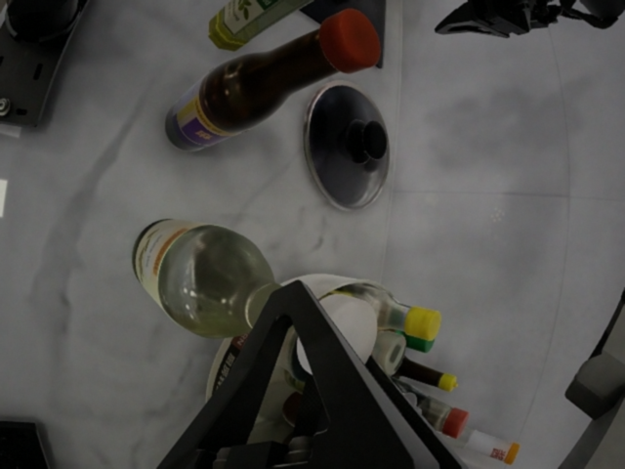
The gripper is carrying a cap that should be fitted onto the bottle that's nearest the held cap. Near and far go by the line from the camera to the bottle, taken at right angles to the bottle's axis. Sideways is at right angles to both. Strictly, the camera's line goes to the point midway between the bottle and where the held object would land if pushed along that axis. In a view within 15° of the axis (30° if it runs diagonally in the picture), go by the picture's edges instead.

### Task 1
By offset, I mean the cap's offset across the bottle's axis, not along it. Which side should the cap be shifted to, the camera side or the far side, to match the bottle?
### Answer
The far side, 8.0 mm.

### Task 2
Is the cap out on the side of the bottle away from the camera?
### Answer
No

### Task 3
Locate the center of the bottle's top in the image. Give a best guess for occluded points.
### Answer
[280, 313]

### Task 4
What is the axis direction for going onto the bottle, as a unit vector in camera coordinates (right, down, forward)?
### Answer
[-0.68, -0.08, 0.72]

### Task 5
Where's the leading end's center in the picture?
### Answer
[327, 334]

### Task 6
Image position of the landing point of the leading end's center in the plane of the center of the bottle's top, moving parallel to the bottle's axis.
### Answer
[268, 308]

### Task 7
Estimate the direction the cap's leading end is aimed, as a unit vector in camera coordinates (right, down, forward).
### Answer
[-0.68, -0.08, 0.73]

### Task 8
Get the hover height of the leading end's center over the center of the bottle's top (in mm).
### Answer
37.2 mm

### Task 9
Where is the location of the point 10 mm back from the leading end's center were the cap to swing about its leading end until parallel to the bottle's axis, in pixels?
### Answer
[348, 342]

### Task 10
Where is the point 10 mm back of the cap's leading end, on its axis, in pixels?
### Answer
[348, 342]

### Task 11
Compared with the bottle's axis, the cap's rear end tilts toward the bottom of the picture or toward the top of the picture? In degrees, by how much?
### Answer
0 deg
